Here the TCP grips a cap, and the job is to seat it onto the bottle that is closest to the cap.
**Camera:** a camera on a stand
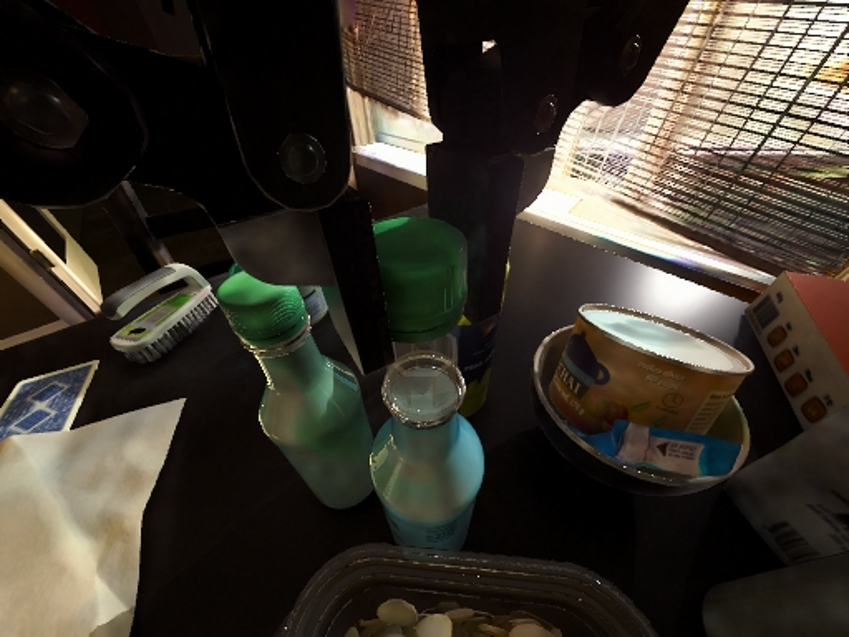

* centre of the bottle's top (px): [421, 348]
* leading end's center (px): [414, 308]
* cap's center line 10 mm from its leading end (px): [411, 275]
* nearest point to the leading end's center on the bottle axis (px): [419, 313]
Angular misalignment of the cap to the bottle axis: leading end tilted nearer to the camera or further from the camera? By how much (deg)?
0°
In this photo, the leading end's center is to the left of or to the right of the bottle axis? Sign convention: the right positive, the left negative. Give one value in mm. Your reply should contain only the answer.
-1
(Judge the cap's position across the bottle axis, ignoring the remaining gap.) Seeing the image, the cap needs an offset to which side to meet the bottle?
The right
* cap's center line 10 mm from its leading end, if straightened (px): [412, 275]
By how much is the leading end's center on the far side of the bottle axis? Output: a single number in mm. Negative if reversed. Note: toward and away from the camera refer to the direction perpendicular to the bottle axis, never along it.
+2
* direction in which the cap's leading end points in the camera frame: [0.04, 0.74, 0.67]
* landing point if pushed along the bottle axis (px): [416, 343]
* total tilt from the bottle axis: 1°
